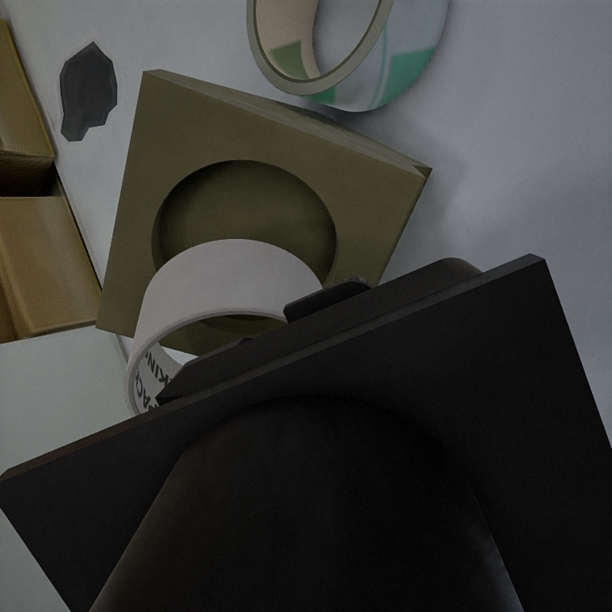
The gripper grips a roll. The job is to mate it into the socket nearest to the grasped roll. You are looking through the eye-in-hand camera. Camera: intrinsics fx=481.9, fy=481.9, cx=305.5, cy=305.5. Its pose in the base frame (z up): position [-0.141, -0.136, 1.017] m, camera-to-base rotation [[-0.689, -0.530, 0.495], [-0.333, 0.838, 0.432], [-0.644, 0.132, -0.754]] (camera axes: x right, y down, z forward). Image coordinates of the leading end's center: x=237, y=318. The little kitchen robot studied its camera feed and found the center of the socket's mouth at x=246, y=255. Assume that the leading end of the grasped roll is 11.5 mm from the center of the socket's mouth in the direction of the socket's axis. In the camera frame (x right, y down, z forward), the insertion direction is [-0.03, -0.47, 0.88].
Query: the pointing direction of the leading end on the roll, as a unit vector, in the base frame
[0.80, -0.12, -0.60]

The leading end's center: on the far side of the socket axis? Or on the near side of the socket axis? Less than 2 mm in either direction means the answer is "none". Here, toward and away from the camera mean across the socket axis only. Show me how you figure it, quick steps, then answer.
Leading end at x=237, y=318, socket at x=246, y=255
Gap along the axis ≈ 11.5 mm
Pushed straight in, it lands at x=239, y=307
Its miss has a component of 52.1 px to the far side
Scale that way ≈ 1.94 px/mm
Offset = 52.1 / 1.94 = 26.9 mm
Answer: Far side

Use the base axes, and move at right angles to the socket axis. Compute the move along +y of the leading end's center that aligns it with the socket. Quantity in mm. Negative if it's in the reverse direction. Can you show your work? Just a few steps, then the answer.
Move right ≈ -1.8 mm, along [-0.70, -0.10, -0.70]
Move to the far side ≈ -26.8 mm, along [-0.07, 1.00, -0.07]
y: -1.8 × -0.1 + -26.8 × 1.0 = -26.6 mm
Answer: -26.6

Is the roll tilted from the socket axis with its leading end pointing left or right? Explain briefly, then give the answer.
Leading end at x=237, y=318
10 mm back along its center line: x=237, y=332
If it were straight, that would be at x=234, y=330
The difference has a component of 3.0 px right
At about 2.3 px/mm, that's 3.0 / 2.3 = 1.3 mm
Its back end leans asin(1.3 / 10) = 7° that way, so its leading end points left
Answer: Left

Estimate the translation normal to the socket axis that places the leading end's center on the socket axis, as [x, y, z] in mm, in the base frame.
[3.1, -26.5, 3.1]

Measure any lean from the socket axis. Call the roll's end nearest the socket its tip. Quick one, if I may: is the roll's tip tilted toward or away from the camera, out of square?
Toward

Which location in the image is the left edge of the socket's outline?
x=151, y=235

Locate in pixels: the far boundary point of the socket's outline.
x=230, y=333

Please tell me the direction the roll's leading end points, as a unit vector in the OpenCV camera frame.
[-0.13, -0.60, 0.79]

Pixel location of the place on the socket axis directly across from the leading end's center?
x=243, y=265
